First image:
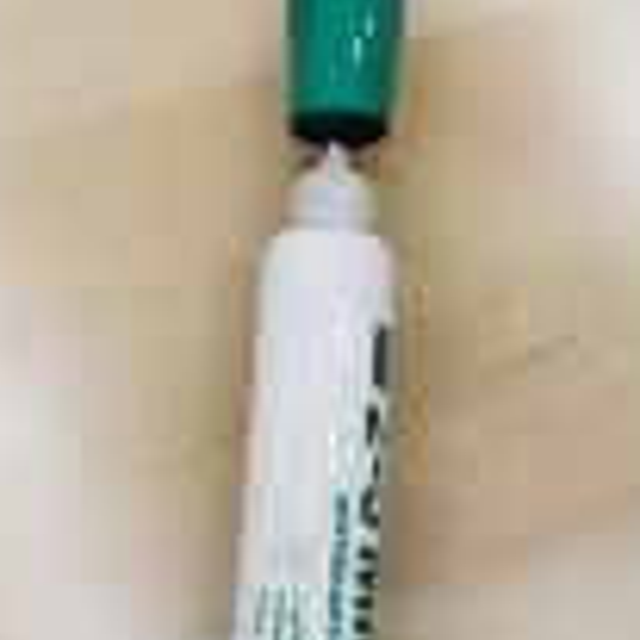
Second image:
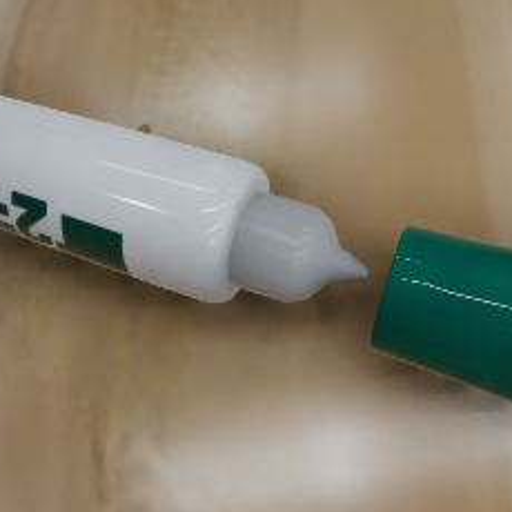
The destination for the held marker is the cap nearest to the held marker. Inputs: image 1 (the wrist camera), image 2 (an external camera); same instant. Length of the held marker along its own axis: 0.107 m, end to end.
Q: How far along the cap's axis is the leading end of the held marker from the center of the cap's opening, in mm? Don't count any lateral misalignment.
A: 2.7 mm
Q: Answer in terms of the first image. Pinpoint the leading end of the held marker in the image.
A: (336,144)
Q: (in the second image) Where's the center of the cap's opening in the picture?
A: (388,286)
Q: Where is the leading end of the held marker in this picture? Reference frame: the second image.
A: (367,274)
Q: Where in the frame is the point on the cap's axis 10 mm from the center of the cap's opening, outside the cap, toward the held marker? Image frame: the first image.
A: (335,196)
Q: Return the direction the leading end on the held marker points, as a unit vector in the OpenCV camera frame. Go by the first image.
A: [0.08, -0.88, 0.47]
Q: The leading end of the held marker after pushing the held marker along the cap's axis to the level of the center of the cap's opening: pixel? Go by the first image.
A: (337,126)
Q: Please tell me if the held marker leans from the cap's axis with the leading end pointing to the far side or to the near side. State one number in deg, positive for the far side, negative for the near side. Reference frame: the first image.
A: 0
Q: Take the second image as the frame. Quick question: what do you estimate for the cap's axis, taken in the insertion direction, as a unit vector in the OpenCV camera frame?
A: [0.94, 0.28, -0.17]
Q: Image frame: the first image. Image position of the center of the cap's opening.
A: (339,129)
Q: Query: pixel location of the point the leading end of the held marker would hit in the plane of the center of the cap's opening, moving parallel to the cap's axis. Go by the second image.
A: (389,281)
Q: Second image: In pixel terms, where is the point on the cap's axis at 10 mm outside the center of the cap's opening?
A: (307,262)
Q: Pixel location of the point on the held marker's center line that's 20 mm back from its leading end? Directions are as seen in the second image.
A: (209,226)
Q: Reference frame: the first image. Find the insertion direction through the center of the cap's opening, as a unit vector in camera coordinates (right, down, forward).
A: [0.08, -0.88, 0.46]
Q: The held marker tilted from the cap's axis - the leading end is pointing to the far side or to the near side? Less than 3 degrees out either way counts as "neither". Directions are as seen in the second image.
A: neither
